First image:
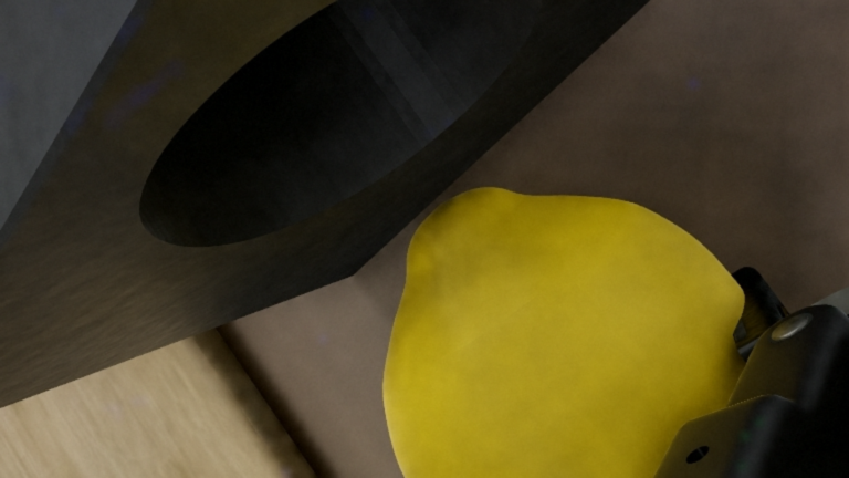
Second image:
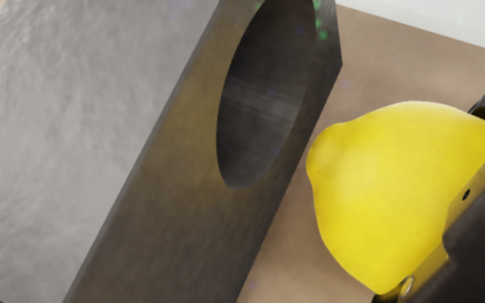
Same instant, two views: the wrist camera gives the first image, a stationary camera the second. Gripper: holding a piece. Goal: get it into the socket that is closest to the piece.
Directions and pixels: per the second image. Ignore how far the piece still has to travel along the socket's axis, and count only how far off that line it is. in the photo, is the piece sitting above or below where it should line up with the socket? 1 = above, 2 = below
2
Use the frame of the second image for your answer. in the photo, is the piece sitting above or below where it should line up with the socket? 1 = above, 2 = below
2
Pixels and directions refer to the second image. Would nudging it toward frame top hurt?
No
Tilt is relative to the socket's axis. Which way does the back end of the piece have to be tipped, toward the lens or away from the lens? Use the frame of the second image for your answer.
Toward the lens
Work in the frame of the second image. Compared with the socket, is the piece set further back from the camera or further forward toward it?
Further back
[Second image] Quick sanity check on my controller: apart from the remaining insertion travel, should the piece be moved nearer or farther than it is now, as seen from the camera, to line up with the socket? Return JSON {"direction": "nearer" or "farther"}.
{"direction": "nearer"}
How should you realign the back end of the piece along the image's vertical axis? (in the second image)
Tilt it up
